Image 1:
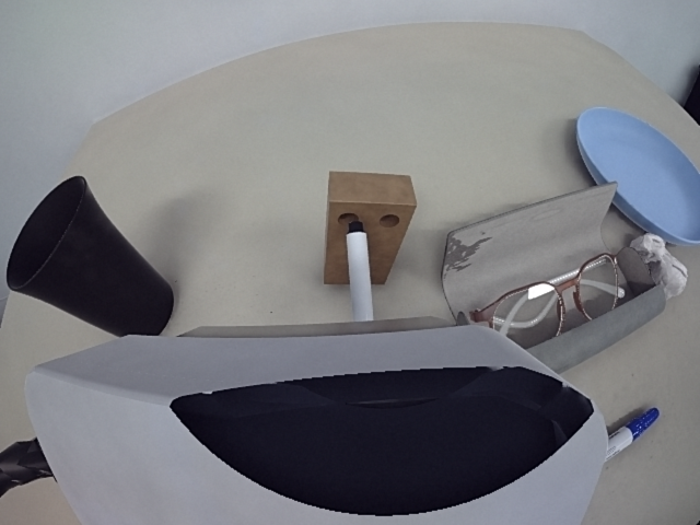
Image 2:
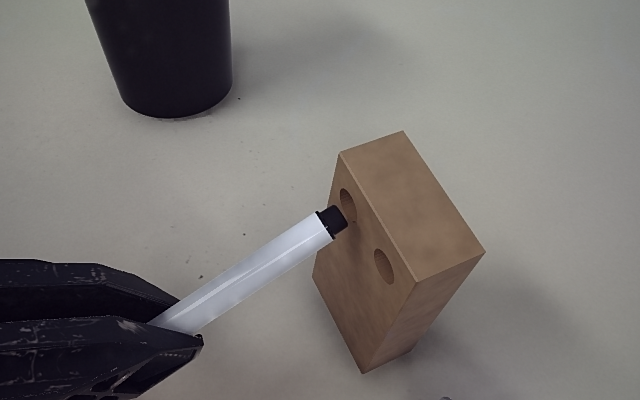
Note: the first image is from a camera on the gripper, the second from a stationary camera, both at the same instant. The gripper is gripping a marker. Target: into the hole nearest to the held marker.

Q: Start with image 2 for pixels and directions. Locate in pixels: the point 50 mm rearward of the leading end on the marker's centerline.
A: [188, 316]
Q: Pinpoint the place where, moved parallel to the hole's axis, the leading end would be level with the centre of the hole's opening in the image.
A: [354, 209]
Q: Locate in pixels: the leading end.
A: [342, 214]
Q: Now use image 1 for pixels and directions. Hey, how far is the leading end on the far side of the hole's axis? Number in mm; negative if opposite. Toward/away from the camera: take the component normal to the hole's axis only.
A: -2.0
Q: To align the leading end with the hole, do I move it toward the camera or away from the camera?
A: Away
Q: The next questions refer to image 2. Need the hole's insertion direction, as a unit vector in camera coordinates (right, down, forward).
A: [0.89, -0.33, 0.31]
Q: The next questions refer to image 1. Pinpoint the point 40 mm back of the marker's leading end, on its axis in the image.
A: [362, 308]
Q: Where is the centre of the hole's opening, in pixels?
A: [348, 219]
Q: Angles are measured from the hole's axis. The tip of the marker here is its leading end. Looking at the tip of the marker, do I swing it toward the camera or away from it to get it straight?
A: Away
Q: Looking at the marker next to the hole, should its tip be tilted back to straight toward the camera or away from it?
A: Its tip should be tilted back away from the camera.
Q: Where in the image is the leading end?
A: [355, 223]
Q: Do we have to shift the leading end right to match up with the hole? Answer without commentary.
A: No
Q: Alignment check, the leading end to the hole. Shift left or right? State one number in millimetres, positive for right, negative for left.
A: -3.3
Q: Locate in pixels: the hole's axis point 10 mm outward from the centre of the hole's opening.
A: [349, 236]
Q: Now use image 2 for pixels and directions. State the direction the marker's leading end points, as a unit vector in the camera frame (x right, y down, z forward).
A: [0.83, -0.55, 0.01]
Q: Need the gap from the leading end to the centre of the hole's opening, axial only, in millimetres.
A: 3.9 mm
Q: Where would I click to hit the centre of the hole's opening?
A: [348, 205]
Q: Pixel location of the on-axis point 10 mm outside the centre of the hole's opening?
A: [316, 217]
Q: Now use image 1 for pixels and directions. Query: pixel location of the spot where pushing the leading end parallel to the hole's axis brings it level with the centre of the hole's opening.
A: [354, 216]
